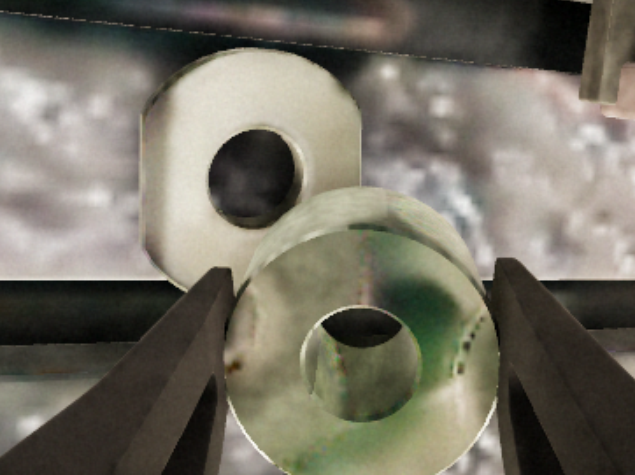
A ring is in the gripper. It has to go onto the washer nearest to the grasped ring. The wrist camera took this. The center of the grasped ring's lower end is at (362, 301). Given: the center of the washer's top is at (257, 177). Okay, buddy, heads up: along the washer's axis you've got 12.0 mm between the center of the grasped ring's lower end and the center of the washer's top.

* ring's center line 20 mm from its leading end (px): (360, 361)
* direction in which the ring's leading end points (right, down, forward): [0.04, -0.09, 1.00]
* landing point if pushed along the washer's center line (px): (339, 278)
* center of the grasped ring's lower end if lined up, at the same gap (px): (272, 191)
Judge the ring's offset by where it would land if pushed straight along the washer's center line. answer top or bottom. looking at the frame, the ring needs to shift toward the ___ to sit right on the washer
top
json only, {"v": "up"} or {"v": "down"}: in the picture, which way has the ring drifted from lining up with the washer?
{"v": "down"}
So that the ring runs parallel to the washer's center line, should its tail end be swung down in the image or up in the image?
up
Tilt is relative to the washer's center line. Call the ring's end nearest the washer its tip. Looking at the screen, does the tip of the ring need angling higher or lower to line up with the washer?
Lower
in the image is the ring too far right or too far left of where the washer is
too far right
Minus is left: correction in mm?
-15.5 mm
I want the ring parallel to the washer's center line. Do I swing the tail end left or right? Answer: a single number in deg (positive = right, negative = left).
20.7
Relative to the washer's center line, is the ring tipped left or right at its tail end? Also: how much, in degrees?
left, 20.7 degrees
